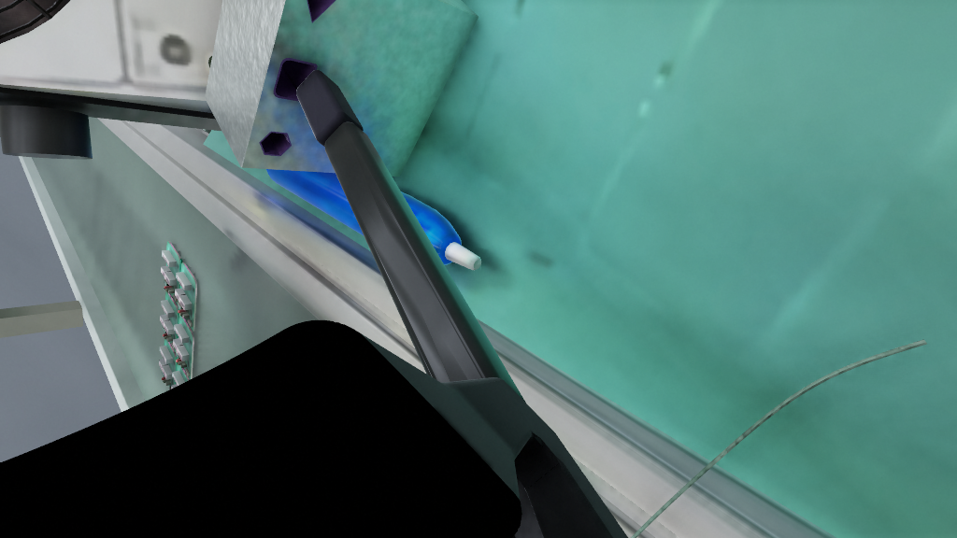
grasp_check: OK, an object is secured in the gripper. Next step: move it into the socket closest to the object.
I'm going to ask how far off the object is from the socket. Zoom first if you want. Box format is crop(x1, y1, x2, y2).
crop(270, 50, 410, 190)
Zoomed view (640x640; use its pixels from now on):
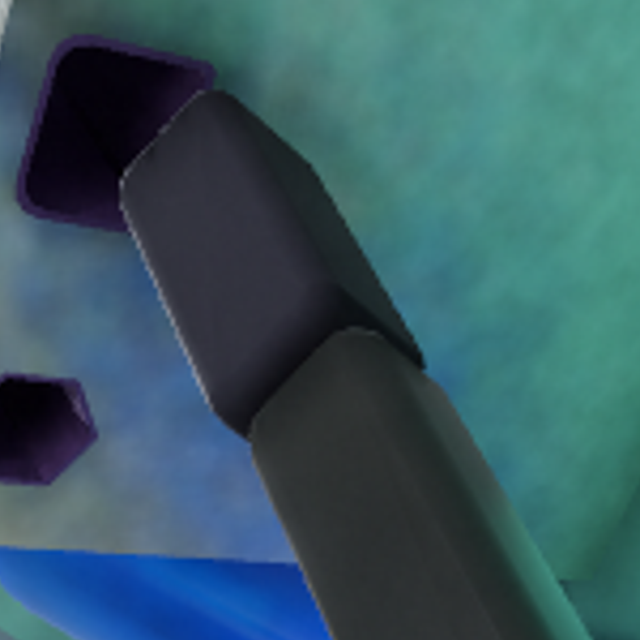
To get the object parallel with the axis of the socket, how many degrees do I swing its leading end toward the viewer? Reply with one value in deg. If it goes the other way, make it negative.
+14
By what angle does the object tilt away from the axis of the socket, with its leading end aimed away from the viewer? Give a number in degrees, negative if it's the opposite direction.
+14
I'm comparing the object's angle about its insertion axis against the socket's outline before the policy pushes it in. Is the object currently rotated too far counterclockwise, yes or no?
No.
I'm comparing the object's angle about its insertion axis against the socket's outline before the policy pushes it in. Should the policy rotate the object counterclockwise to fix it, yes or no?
Yes.
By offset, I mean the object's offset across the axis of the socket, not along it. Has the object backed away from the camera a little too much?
Yes
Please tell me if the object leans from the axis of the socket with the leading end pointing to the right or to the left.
right
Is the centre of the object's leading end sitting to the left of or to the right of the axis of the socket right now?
right
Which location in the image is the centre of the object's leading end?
(206, 170)
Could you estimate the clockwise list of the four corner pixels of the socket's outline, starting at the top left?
(64, 38), (208, 72), (158, 229), (18, 205)
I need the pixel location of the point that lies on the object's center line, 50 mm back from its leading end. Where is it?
(371, 491)
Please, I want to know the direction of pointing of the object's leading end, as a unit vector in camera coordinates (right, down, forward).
[-0.43, -0.65, 0.63]
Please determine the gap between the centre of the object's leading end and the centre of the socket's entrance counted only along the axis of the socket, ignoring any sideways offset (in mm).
3.6 mm
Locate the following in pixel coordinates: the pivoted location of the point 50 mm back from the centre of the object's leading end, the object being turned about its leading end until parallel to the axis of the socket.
(495, 582)
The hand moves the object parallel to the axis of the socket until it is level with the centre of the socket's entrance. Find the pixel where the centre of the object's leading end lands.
(188, 144)
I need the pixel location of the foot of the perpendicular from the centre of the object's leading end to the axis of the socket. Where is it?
(131, 164)
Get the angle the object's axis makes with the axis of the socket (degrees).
14°
